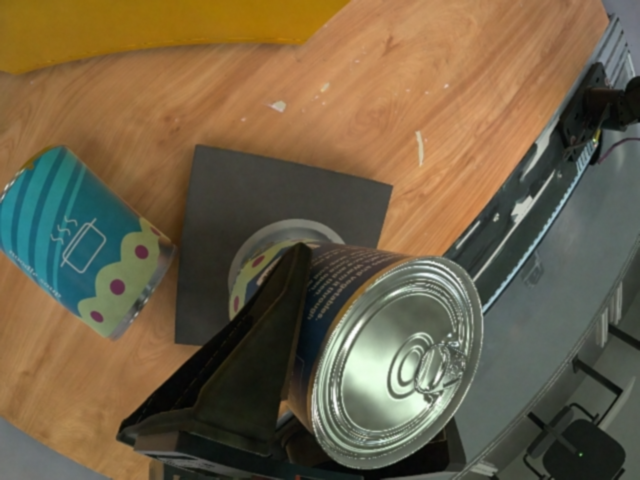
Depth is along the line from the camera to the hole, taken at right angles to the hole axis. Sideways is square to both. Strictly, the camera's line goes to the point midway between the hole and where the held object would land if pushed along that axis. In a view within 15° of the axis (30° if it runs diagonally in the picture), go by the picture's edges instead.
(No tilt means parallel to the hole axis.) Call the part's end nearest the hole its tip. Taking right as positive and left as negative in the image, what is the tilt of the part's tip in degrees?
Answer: -15°
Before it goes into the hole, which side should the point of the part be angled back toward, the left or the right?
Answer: It should be angled back toward the right.
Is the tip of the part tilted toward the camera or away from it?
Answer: away
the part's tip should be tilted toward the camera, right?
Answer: yes
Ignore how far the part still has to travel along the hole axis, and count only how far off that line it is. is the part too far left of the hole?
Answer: yes
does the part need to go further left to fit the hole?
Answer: no
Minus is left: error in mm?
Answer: -7.5 mm
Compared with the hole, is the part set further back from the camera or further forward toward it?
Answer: Further forward
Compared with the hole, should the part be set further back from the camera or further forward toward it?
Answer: Further back
